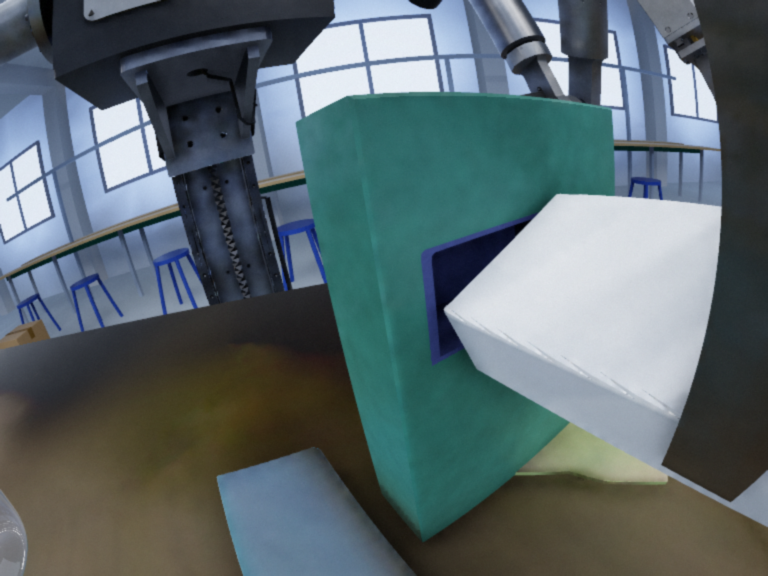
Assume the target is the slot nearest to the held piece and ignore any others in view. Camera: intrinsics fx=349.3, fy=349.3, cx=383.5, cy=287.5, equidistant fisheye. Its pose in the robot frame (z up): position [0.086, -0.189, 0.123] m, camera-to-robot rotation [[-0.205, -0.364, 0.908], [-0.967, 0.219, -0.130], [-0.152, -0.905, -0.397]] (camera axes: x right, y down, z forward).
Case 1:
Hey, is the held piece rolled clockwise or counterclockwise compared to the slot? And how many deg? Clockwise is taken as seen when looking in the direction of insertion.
counterclockwise, 22 degrees
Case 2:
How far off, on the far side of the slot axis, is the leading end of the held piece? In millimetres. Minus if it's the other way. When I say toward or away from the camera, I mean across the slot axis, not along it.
-0.6
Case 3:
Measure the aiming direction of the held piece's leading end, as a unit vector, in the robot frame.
[0.95, 0.30, -0.08]
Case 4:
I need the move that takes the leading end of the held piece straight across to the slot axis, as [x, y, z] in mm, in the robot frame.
[0.2, -0.5, -0.4]
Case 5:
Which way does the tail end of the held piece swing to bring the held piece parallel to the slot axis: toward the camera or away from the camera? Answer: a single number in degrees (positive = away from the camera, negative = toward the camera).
4
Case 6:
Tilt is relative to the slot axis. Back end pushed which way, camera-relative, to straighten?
Away from the camera.
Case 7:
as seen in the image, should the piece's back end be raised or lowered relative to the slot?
it should be lowered.
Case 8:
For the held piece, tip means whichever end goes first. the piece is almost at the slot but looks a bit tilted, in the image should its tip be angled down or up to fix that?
its tip should be angled up.
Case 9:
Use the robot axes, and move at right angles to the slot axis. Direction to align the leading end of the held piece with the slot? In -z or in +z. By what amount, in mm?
-z, 0.4 mm
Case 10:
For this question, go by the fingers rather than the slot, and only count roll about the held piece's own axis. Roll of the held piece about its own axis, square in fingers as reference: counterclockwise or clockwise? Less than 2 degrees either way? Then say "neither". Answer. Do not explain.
neither
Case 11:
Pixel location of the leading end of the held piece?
(520, 274)
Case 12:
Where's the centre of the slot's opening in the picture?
(514, 272)
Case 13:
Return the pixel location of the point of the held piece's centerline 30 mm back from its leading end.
(639, 304)
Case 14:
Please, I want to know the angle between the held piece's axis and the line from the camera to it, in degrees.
52 degrees
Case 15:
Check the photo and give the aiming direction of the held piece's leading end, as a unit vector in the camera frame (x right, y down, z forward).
[-0.48, -0.20, 0.86]
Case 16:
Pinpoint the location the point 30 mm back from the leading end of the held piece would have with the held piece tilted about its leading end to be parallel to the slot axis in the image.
(639, 314)
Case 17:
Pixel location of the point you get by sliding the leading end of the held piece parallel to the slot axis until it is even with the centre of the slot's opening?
(512, 272)
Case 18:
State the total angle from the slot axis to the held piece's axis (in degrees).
5 degrees
